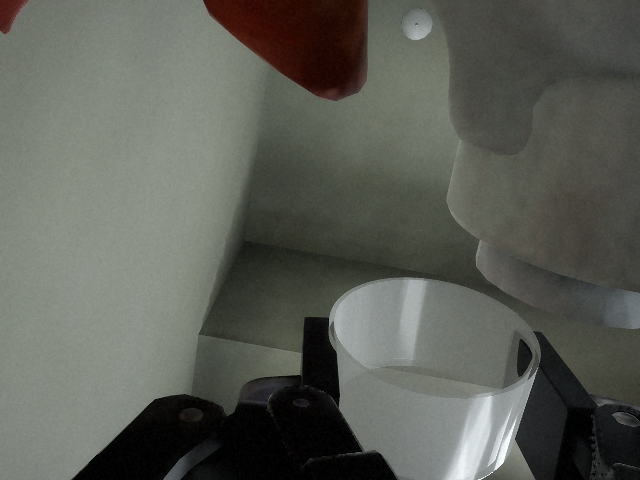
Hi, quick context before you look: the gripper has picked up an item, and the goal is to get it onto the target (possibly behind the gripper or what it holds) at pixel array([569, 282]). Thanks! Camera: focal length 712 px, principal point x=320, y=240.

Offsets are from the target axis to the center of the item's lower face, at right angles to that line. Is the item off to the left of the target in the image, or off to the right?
It's off to the left.

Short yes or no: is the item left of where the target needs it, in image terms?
Yes

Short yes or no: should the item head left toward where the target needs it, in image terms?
No

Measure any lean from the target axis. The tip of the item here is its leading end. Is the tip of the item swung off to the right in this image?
No.

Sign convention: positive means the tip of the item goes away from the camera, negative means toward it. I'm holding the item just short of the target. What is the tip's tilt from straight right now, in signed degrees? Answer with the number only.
-7

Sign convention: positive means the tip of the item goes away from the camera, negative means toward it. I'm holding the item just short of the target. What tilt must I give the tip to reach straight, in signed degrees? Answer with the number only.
7

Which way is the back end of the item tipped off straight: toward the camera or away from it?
The back end is tipped away from the camera.
